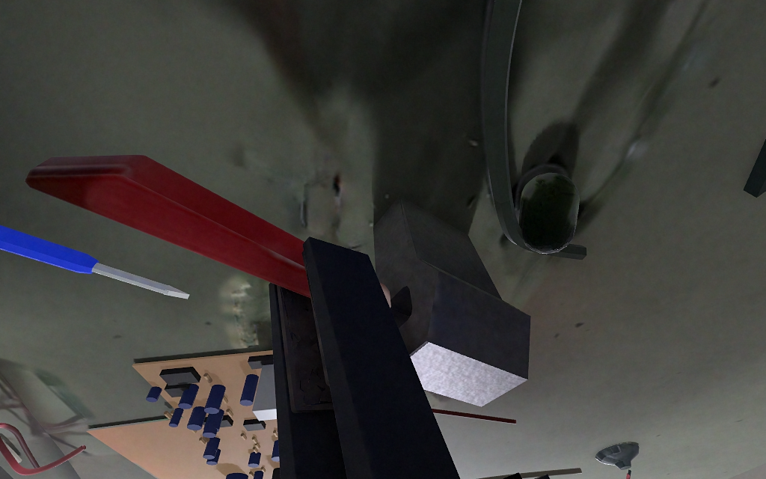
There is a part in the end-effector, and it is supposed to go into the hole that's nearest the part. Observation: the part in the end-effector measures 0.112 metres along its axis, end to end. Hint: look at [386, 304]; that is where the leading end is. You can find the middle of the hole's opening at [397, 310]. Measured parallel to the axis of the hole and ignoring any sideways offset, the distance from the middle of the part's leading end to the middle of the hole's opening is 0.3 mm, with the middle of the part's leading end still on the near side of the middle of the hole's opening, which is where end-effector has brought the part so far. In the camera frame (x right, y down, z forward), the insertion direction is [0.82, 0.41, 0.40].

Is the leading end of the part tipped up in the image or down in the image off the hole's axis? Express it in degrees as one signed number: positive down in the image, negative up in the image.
1
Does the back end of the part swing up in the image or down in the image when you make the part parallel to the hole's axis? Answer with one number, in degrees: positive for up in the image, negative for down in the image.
-1
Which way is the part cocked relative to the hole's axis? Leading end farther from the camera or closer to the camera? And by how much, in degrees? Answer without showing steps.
0°
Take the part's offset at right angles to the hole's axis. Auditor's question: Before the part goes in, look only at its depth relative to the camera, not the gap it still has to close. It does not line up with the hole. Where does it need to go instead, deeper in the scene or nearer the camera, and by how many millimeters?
Nearer the camera, 9 mm
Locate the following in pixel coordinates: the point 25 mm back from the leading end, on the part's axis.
[331, 280]
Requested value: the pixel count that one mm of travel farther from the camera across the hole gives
1.4
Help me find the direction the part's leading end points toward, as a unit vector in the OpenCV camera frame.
[0.81, 0.43, 0.40]
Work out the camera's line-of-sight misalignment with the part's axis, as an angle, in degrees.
61
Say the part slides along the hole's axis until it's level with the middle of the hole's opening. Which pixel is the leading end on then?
[387, 305]
